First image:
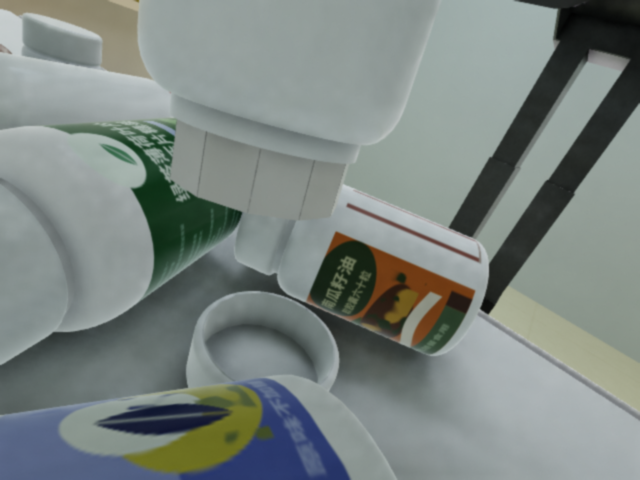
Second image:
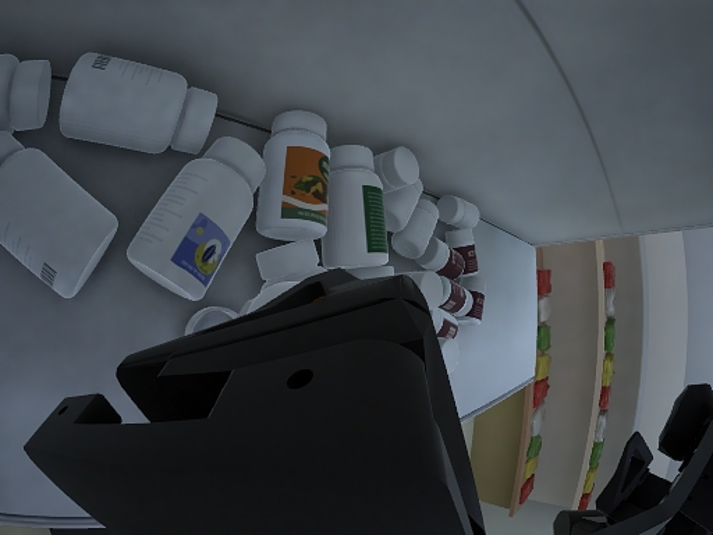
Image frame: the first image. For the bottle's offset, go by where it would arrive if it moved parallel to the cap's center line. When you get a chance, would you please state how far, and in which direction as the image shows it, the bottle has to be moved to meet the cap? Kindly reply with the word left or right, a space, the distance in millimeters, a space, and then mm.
right 14.5 mm

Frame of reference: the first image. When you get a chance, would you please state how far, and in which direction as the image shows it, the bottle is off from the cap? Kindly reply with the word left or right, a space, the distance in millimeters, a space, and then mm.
left 14.5 mm

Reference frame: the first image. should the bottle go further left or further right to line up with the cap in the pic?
further right

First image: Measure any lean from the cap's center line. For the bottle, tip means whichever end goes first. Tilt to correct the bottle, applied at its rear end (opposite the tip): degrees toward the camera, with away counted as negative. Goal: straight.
5°

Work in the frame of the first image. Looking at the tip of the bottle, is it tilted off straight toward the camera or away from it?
Toward

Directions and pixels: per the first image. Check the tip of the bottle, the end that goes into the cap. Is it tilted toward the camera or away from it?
Toward the camera

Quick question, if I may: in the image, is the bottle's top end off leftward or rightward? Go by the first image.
It is off 5° leftward.

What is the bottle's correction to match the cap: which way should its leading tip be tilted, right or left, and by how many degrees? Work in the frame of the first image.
Left, 5 degrees

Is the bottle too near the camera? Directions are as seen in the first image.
Yes
